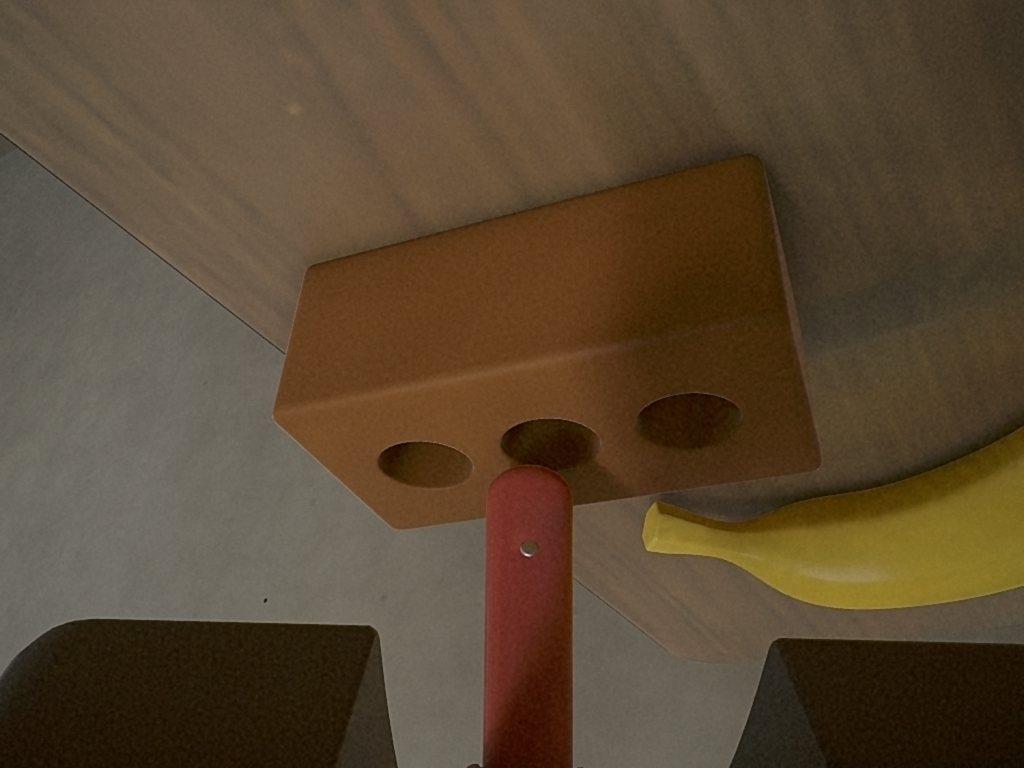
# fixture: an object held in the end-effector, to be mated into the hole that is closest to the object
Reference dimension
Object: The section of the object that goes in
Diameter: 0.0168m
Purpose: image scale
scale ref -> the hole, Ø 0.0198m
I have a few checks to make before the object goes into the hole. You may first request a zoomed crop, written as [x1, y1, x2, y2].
[320, 318, 770, 768]
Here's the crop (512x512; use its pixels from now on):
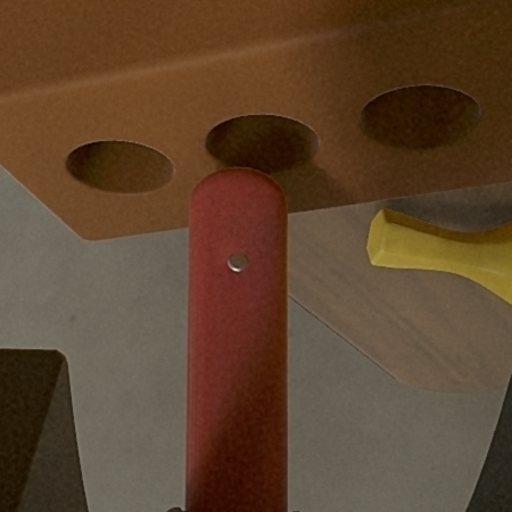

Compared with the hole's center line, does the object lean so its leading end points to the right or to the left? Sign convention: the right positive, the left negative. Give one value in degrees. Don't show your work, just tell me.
-1

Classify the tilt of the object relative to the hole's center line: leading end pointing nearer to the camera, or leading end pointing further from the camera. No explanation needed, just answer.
Nearer

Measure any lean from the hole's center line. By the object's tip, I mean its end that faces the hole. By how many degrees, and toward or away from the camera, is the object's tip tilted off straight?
4 degrees, toward the camera.

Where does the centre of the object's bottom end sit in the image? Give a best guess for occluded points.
x=238, y=175

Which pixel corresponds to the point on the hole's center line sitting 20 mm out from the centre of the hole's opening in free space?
x=262, y=249

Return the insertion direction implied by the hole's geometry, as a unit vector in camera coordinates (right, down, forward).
[0.03, -0.82, 0.57]

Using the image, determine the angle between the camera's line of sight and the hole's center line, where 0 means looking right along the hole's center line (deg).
59 deg

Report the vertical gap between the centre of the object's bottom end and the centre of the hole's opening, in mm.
6.0 mm

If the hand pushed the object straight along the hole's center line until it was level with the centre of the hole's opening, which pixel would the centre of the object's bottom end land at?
x=239, y=145
